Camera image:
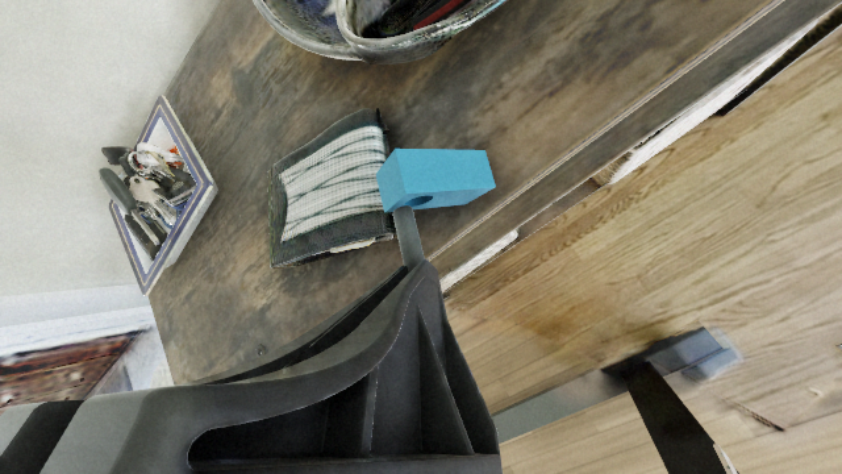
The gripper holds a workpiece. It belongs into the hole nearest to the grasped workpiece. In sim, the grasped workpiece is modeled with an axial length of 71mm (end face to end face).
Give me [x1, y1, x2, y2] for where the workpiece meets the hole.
[340, 160, 480, 300]
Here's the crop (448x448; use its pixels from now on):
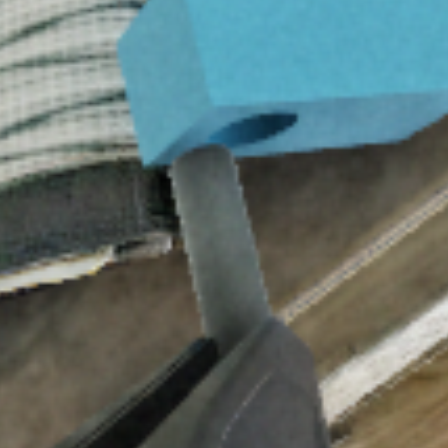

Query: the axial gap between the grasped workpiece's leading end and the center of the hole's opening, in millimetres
0.4 mm

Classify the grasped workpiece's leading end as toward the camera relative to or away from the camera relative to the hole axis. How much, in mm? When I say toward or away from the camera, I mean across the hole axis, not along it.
Hard to tell from this view: somewhere between 2.0 mm toward and 9.0 mm away. A closer look or another angle would help.

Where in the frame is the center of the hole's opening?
[251, 130]

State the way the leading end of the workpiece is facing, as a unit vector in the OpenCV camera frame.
[-0.23, -0.96, 0.14]

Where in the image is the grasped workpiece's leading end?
[198, 152]

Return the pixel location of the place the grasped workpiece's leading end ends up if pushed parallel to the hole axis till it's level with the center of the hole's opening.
[198, 150]

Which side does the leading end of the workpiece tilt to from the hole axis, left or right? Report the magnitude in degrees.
right, 0.4°

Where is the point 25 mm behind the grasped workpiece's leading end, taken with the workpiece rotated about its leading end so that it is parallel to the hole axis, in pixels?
[234, 302]

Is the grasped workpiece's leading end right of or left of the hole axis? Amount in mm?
left, 9.1 mm

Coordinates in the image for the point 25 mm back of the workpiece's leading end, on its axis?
[233, 302]
